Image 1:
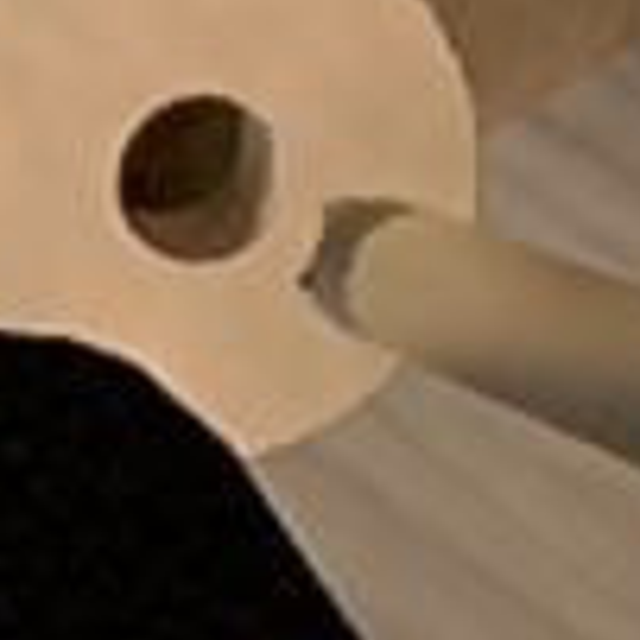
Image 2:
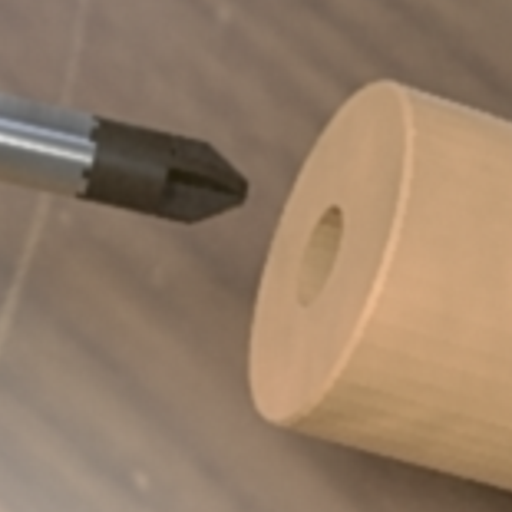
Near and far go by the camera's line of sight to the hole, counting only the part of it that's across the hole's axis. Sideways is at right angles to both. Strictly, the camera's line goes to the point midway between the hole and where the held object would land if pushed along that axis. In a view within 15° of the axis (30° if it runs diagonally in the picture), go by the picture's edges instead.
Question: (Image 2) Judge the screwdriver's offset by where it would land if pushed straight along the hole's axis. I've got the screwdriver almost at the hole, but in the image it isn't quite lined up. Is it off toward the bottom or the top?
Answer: top
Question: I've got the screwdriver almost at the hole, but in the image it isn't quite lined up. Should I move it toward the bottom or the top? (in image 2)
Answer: bottom
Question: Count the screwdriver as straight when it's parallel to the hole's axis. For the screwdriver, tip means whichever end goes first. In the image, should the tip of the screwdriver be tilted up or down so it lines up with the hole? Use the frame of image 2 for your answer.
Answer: down
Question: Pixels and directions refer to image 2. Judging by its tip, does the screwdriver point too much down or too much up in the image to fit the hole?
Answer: up
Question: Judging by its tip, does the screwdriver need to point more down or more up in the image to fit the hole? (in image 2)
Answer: down
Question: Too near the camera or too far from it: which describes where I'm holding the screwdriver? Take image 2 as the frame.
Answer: Too far from it.
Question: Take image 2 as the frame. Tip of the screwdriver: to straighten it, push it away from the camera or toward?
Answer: Away
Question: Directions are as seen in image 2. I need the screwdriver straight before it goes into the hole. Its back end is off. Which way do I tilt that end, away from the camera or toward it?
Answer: Toward the camera.
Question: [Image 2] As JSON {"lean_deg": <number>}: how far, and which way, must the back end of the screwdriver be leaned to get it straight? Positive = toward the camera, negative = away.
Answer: {"lean_deg": 5}
